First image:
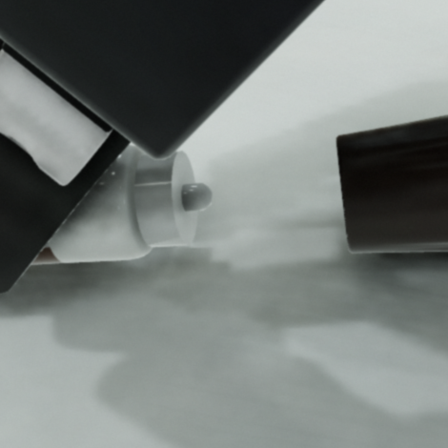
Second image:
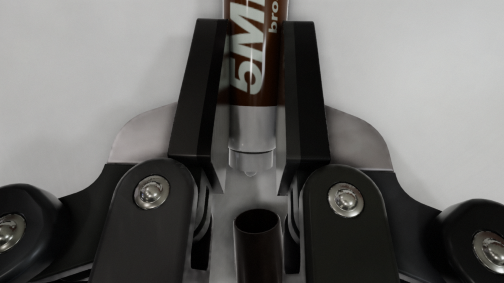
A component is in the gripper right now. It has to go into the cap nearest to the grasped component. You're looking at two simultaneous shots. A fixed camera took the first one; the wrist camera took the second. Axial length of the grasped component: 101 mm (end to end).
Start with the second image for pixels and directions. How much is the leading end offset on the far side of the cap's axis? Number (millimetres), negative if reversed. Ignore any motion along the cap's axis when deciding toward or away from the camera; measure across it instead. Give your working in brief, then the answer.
The second image: leading end at [250, 175], cap at [256, 220]
The first image: leading end at [212, 195], cap at [342, 194]
Let g be the gap along the axis, d the offset away from the second image's camera, and s the offset to the right in the second image
s ≈ -0.6 mm
In the second image it looks 13.2 mm out along the axis: 0.85 g + 0.53 d = 13.2
In the first image it looks -1.7 mm across the axis (down is positive): 0.94 d - 0.34 s = -1.7
Solving: g = 16.8 mm, d = -2.0 mm
So: -2.0
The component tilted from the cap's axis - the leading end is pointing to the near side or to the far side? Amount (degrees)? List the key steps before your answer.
If it were straight, the component would be seen about 68° from end-on
It's seen about 68° from end-on
Its rear end leans 68 - 68 = 0°
So: 0°
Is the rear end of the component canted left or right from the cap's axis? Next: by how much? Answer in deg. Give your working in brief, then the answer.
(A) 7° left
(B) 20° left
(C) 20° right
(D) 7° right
Leading end at [250, 175]
30 mm back along its center line: [253, 76]
If it were straight, that would be at [240, 77]
The difference has a component of 12.3 px right
At about 3.55 px/mm, that's 12.3 / 3.55 = 3.5 mm
Its rear end leans asin(3.5 / 30) = 7° that way, so its leading end points left
So: D
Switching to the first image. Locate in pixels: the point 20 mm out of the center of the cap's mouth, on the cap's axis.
[193, 210]
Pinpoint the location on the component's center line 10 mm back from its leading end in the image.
[143, 200]
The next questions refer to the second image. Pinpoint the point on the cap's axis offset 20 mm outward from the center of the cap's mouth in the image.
[251, 164]
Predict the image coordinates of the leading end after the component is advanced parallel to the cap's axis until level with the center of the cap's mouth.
[255, 223]
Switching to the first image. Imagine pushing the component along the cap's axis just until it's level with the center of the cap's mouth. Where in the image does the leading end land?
[340, 181]
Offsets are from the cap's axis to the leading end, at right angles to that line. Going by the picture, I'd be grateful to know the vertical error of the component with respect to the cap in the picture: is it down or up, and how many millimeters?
Up, 1.8 mm
